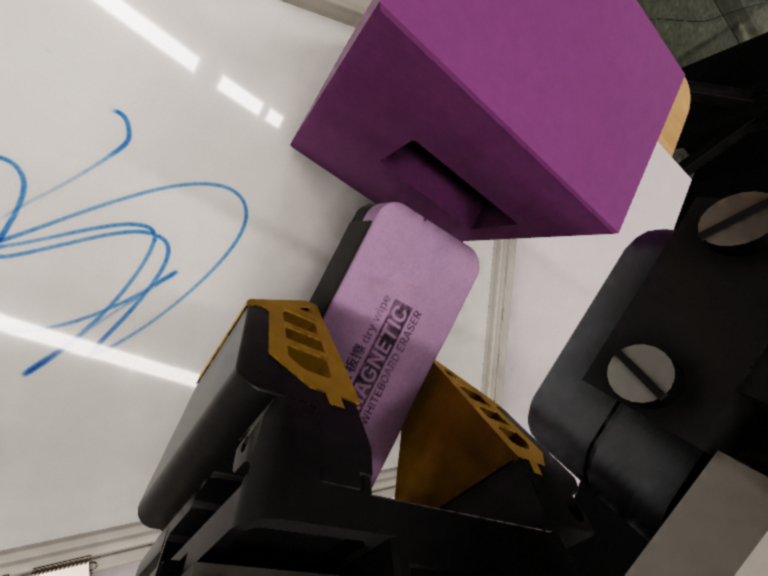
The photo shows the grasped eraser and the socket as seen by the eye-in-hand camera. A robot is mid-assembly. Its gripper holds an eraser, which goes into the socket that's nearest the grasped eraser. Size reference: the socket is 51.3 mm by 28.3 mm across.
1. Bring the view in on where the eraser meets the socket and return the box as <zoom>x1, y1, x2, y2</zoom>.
<zoom>260, 90, 620, 450</zoom>
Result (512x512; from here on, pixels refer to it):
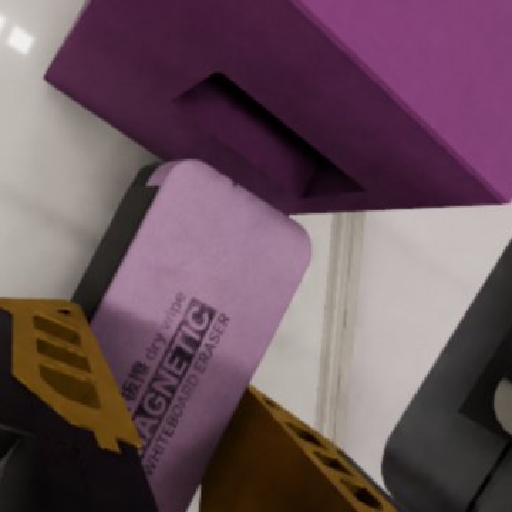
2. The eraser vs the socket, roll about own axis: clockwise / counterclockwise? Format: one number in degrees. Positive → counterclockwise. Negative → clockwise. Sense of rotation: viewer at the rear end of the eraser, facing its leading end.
-0.7
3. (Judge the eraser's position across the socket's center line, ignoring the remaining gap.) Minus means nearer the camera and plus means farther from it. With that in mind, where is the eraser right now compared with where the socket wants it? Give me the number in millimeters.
+10.2 mm
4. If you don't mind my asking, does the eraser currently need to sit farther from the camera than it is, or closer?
closer
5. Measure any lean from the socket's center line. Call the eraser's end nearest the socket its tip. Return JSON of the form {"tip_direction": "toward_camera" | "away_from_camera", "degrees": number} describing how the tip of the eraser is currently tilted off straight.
{"tip_direction": "toward_camera", "degrees": 4.7}
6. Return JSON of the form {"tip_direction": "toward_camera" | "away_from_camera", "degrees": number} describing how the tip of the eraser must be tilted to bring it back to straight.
{"tip_direction": "away_from_camera", "degrees": 4.7}
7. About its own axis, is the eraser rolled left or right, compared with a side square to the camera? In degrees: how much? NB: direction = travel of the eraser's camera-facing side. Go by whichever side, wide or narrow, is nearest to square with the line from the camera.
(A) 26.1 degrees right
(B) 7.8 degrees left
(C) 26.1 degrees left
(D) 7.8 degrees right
A
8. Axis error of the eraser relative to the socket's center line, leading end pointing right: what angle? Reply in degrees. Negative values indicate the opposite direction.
0.6
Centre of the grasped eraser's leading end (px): (234, 191)
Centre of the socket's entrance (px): (266, 145)
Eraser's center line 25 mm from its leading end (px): (194, 270)
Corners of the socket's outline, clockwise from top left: (167, 100), (219, 70), (368, 191), (299, 198)
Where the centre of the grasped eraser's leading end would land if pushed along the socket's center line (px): (252, 155)
